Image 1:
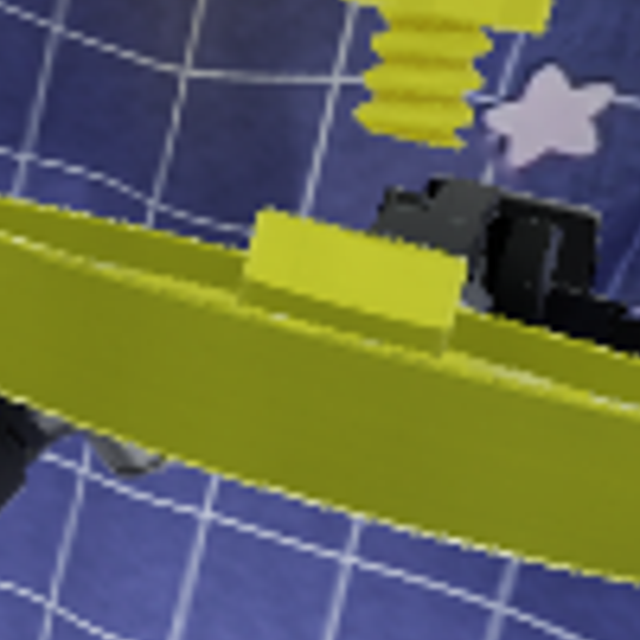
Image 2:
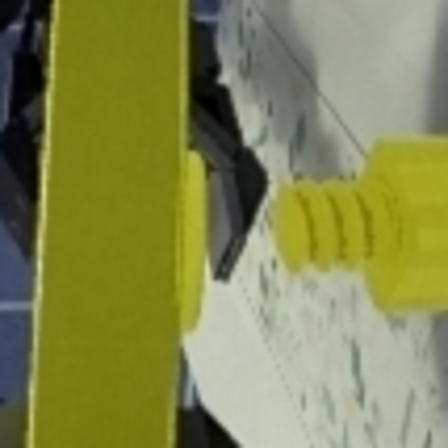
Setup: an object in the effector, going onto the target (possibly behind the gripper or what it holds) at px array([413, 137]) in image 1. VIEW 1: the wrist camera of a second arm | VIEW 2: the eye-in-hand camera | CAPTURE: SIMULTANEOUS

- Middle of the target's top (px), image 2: (286, 227)
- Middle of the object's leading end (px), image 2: (196, 241)
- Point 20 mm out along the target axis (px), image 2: (202, 230)
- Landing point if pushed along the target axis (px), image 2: (279, 239)
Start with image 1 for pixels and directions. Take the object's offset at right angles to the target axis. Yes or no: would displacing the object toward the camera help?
No
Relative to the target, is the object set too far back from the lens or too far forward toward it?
Too far forward toward the lens, 2.5 mm.
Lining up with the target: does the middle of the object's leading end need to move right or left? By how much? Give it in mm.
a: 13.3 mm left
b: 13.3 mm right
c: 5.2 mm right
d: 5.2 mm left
c
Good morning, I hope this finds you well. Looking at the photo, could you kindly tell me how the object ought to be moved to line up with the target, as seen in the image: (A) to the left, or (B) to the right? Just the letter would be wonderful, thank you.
B
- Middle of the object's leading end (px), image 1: (362, 233)
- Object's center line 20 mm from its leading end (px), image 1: (337, 331)
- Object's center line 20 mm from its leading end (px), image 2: (109, 238)
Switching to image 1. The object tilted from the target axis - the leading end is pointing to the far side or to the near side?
Far side
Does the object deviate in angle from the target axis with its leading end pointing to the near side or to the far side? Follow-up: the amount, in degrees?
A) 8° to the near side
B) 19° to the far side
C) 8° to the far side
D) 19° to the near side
C
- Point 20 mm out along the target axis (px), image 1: (389, 236)
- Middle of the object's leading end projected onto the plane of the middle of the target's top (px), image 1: (386, 132)
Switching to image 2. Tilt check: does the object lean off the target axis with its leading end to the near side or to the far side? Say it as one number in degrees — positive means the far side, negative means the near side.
-7
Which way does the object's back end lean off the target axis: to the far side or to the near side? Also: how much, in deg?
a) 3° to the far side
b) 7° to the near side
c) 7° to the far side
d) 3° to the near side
c
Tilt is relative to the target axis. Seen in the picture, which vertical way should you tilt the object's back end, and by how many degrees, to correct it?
Down, 4°
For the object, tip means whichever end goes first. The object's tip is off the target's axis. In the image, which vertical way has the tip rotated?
Down
